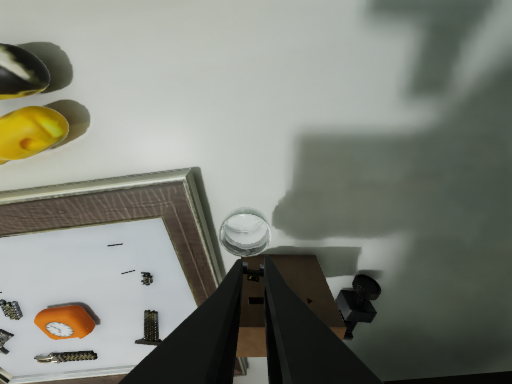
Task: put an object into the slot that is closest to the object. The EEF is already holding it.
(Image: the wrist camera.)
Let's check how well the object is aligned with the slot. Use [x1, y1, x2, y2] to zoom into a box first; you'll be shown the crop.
[210, 240, 310, 340]
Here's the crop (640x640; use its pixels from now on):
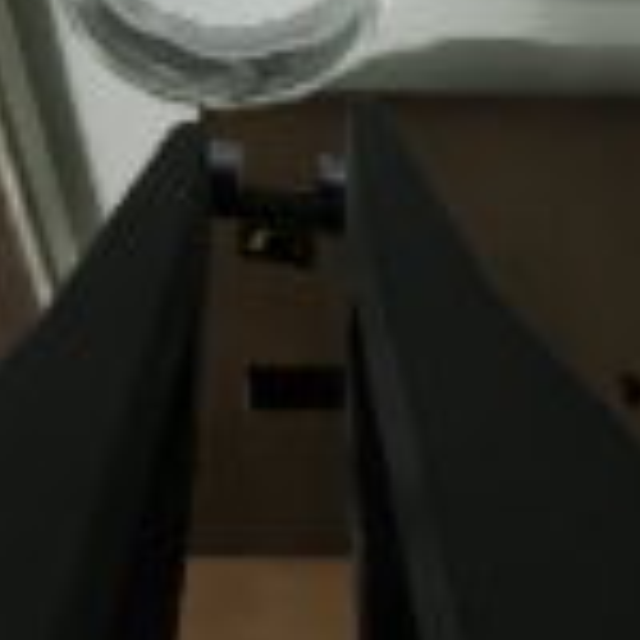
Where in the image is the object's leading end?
(277, 259)
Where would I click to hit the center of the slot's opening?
(324, 388)
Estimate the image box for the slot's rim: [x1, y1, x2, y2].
[246, 366, 403, 411]
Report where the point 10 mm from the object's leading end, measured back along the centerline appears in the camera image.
(278, 176)
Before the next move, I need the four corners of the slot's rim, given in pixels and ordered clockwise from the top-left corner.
(247, 366), (398, 366), (403, 411), (246, 411)
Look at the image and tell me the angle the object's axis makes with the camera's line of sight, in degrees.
41°
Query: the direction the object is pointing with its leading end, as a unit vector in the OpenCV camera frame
[-0.01, 0.92, 0.40]
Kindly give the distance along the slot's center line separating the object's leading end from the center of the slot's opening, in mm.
19.6 mm
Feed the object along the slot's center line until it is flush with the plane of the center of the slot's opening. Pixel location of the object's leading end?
(274, 403)
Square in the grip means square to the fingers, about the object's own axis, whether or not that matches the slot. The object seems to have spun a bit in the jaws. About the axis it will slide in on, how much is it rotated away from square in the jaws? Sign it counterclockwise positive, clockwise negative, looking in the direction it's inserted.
-9°
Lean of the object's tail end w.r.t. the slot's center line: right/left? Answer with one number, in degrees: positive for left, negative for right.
0
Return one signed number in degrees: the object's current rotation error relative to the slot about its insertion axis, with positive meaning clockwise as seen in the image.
10
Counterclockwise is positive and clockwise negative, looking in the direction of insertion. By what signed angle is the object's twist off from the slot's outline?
-10°
